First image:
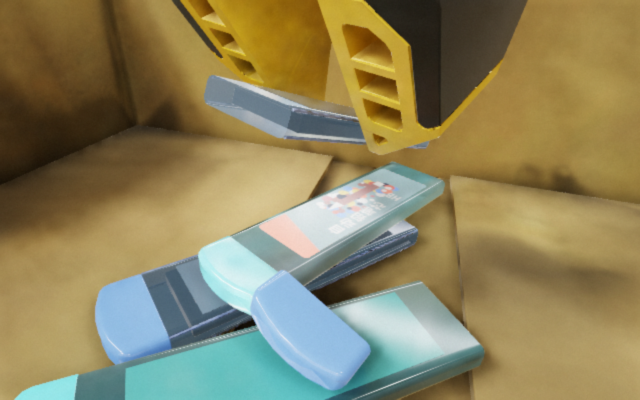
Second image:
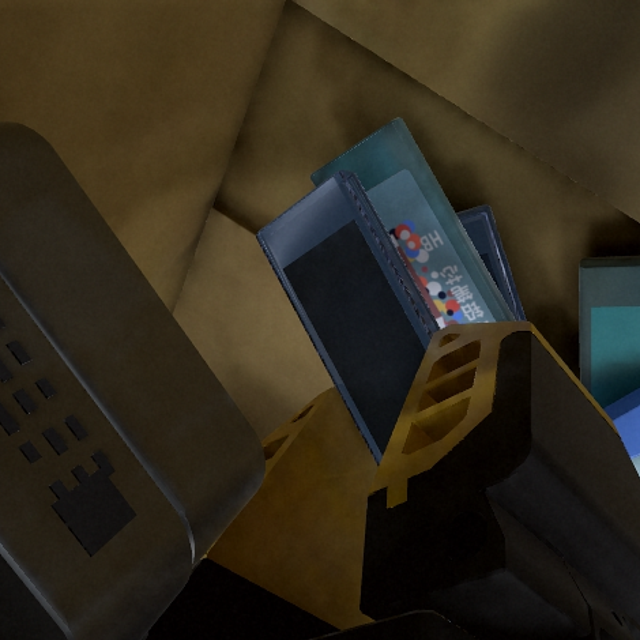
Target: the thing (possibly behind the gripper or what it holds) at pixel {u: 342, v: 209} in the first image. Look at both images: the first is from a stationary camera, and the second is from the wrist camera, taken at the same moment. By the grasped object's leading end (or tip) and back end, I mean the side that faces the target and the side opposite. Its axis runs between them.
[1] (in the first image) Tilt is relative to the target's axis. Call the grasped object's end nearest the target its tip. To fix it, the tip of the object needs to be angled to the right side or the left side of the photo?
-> It needs to be angled to the right side.
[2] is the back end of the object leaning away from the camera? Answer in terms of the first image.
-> yes
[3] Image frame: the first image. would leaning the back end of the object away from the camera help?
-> no
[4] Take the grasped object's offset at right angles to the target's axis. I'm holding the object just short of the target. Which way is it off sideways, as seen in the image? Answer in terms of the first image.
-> Left.
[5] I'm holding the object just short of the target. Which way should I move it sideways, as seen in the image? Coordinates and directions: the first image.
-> Right.
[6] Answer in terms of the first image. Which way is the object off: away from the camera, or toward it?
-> away
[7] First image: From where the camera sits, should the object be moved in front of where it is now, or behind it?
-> in front
